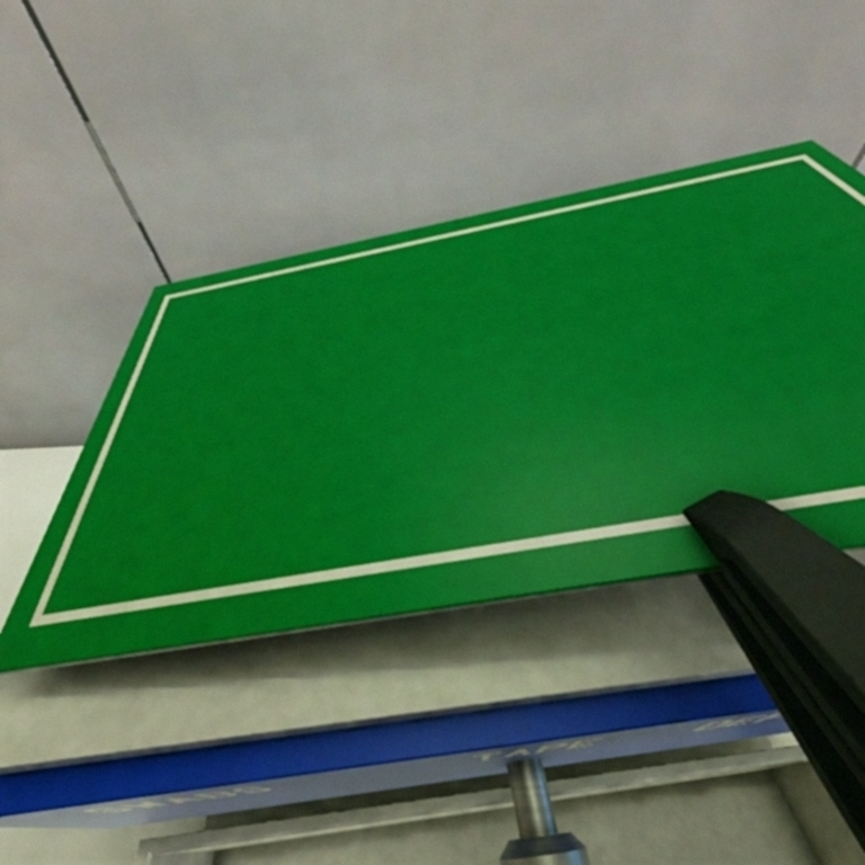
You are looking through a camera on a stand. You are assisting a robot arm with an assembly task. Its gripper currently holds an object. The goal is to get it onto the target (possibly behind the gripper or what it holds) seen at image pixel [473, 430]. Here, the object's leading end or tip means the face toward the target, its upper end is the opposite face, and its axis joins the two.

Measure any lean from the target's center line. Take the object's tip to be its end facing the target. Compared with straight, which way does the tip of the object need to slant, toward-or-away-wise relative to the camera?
Toward the camera

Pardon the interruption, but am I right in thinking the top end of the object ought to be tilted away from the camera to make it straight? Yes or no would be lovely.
Yes

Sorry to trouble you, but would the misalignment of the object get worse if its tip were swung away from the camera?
Yes

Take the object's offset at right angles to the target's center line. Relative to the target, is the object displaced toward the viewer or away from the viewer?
Toward the viewer

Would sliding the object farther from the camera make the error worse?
No

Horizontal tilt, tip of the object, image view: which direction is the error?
Right

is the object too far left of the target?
no

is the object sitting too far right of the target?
yes
